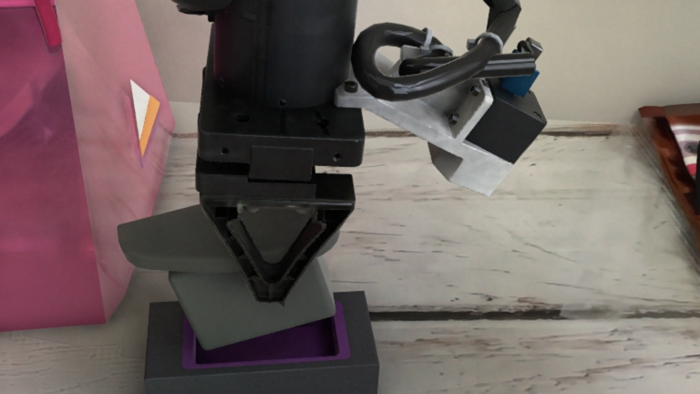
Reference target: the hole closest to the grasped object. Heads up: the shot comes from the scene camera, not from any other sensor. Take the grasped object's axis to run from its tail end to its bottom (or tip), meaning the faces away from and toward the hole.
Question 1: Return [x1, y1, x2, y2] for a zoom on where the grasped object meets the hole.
[120, 84, 430, 394]
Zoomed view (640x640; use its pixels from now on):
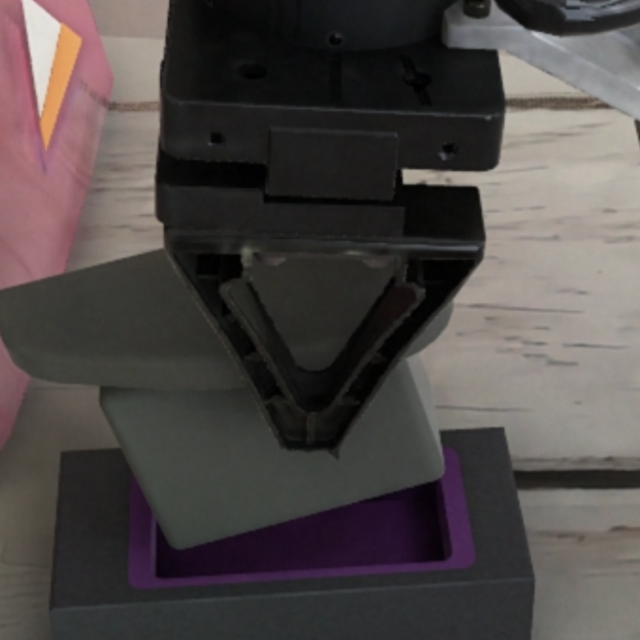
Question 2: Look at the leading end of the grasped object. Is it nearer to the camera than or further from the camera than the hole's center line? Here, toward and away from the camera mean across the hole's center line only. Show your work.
Bottom at (306, 470), hole at (299, 514)
Gap along the axis ≈ 11.6 mm
Pushed straight in, it lands at (306, 504)
Its miss has a component of 9.5 px further from the camera
Scale that way ≈ 2.77 px/mm
Offset = 9.5 / 2.77 = 3.4 mm
Answer: further
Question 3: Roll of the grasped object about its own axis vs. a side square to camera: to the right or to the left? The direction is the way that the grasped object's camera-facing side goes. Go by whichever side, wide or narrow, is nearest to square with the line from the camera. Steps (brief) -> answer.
Across its bottom, its midline runs from (173, 507) to (439, 434)
Square to the camera, that would run from (176, 527) to (433, 415)
So it's rolled about 12° to the left
Answer: left
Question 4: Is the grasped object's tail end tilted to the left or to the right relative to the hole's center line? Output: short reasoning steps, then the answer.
Bottom at (306, 470)
10 mm back along its center line: (294, 442)
If it were straight, that would be at (305, 440)
The difference has a component of 11.4 px to the left
At about 4.08 px/mm, that's 11.4 / 4.08 = 2.8 mm
Its tail end leans asin(2.8 / 10) = 16° that way, so its bottom points to the right
Answer: left
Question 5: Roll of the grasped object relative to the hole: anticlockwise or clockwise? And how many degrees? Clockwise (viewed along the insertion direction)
0°
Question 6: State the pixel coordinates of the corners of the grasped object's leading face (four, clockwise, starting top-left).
(174, 461), (432, 390), (446, 481), (173, 555)
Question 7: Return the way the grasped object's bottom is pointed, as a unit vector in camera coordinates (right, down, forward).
[0.24, 0.77, 0.59]
